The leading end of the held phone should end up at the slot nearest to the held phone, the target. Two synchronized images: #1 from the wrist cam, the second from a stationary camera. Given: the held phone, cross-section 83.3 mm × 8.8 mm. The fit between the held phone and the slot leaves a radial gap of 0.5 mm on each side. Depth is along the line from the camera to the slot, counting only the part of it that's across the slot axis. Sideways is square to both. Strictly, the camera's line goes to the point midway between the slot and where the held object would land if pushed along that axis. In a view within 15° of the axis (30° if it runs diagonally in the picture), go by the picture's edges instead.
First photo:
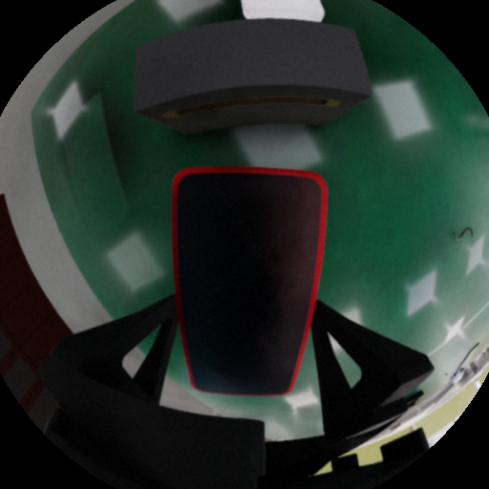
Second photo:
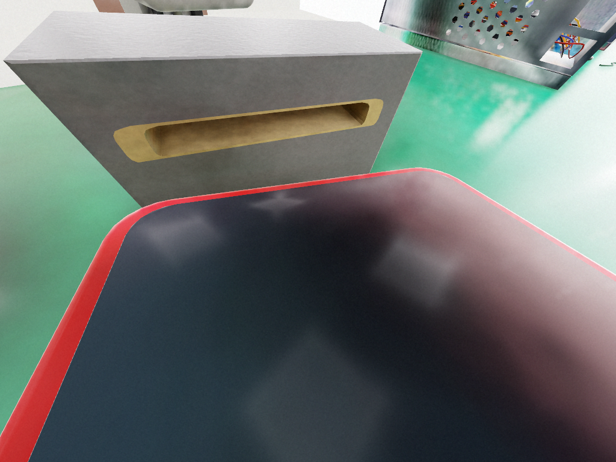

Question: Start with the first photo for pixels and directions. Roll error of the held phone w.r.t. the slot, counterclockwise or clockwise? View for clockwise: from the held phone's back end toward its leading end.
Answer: Clockwise

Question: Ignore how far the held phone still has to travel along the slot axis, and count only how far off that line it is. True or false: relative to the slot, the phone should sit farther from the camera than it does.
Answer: True

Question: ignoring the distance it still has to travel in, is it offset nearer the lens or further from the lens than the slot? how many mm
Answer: nearer the lens, 1.8 mm

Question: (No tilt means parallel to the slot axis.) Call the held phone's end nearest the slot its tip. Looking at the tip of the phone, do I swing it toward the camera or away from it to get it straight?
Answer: Toward
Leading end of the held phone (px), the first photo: [250, 167]
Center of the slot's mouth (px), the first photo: [251, 101]
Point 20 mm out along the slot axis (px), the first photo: [254, 135]
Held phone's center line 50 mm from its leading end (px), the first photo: [246, 261]
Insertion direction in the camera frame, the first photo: [-0.08, -0.93, -0.36]
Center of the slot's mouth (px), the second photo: [276, 126]
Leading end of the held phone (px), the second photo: [309, 191]
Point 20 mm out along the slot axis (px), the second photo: [296, 157]
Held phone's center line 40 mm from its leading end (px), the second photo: [405, 352]
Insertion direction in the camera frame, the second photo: [-0.41, -0.78, 0.48]
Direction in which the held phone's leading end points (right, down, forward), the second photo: [-0.32, -0.68, 0.66]
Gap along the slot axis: 37.6 mm
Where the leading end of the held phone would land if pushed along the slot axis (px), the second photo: [267, 122]
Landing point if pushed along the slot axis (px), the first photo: [244, 100]

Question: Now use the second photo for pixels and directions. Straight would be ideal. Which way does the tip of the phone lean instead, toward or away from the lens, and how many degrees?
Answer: Away from the lens, 12°
